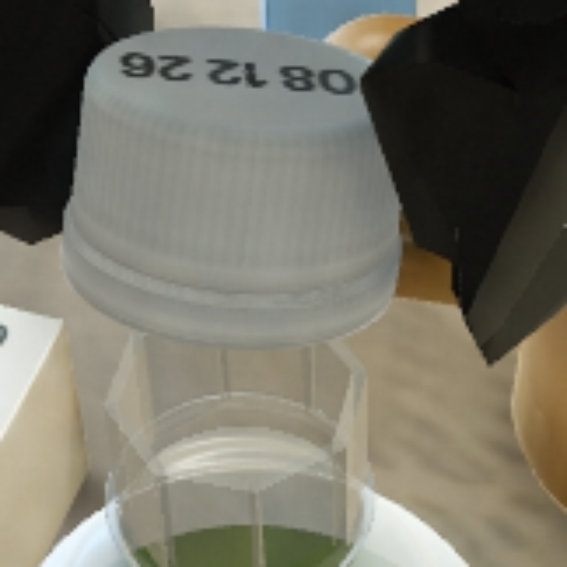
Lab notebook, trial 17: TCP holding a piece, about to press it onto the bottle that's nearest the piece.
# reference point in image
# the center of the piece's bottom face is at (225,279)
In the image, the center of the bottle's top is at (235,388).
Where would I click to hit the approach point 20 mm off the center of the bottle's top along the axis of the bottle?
(225,250)

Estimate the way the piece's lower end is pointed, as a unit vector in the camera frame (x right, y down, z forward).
[-0.07, 0.90, 0.42]

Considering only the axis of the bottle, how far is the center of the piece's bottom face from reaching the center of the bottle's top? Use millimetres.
15.4 mm

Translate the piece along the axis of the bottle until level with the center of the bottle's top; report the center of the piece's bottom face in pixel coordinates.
(232,383)

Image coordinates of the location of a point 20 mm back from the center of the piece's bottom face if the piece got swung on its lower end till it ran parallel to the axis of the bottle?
(214,125)

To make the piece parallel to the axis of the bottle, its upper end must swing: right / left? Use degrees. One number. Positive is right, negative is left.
-10

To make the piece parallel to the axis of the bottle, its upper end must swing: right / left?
left

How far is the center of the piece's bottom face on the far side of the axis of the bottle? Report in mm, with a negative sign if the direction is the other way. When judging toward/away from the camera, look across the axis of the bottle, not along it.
0.6

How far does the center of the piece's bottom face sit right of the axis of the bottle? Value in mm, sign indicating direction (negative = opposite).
-0.2

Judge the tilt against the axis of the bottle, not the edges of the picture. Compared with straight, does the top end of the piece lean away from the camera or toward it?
away

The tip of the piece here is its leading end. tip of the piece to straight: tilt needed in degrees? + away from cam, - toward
+21°

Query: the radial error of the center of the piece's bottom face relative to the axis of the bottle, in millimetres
0.7 mm
